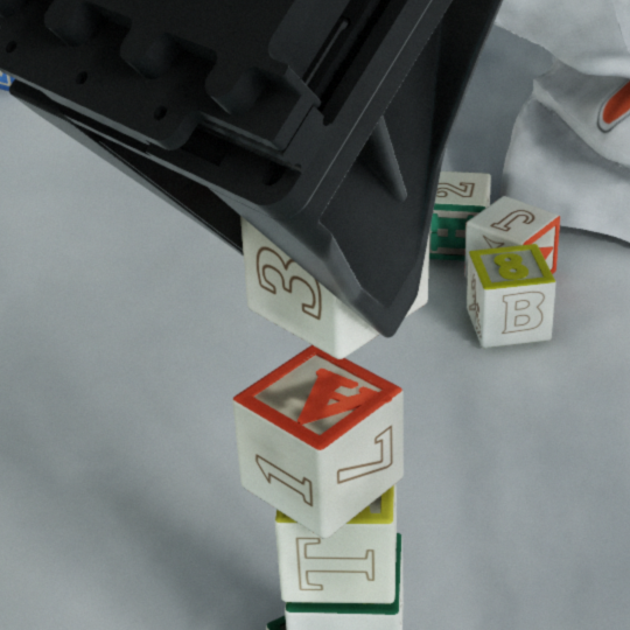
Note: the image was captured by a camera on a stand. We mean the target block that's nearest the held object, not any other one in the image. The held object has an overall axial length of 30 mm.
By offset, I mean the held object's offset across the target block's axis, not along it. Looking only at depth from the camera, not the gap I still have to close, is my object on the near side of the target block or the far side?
It's on the near side.

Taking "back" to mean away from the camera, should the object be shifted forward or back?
back

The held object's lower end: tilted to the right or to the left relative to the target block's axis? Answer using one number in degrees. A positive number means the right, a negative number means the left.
-1
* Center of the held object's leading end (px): x=337, y=306
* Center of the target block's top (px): x=317, y=392
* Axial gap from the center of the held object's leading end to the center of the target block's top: 26.3 mm
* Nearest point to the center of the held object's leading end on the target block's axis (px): x=312, y=303
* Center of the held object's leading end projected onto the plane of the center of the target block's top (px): x=341, y=395
